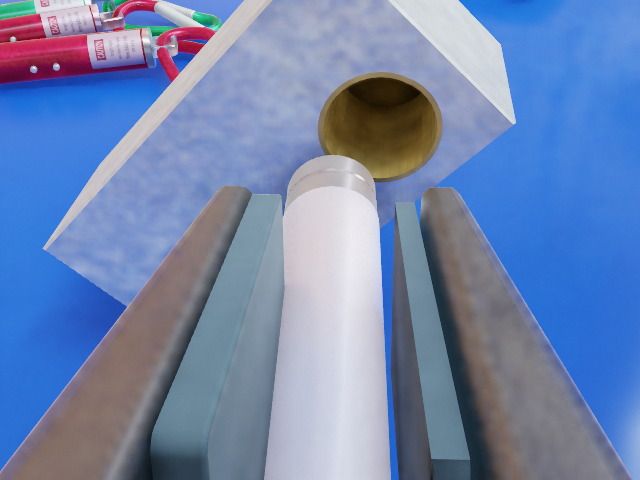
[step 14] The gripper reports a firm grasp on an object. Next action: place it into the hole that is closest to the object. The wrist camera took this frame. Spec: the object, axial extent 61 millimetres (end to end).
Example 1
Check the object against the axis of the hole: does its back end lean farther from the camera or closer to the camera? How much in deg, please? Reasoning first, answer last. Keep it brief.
If it were straight, the object would be seen about 33° from end-on
It's seen about 36° from end-on
Its back end leans 36 - 33 = 3° farther from the camera, so its leading end points closer to the camera
So: farther, 3 degrees
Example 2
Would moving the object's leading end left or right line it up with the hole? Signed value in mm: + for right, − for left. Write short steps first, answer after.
Leading end at (331, 185), hole at (379, 130)
Gap along the axis ≈ 9.8 mm
Pushed straight in, it lands at (338, 150)
Its miss has a component of 37.4 px left
Scale that way ≈ 6.86 px/mm
Offset = 37.4 / 6.86 = 5.5 mm
So: 5.5
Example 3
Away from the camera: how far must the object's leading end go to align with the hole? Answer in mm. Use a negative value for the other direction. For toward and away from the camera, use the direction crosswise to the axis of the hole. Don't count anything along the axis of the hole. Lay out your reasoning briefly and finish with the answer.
Leading end at (331, 185), hole at (379, 130)
Gap along the axis ≈ 9.8 mm
Pushed straight in, it lands at (338, 150)
Its miss has a component of 26.1 px farther from the camera
Scale that way ≈ 6.04 px/mm
Offset = 26.1 / 6.04 = 4.3 mm
So: -4.3
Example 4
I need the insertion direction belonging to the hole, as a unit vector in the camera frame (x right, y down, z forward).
[0.12, -0.59, 0.80]
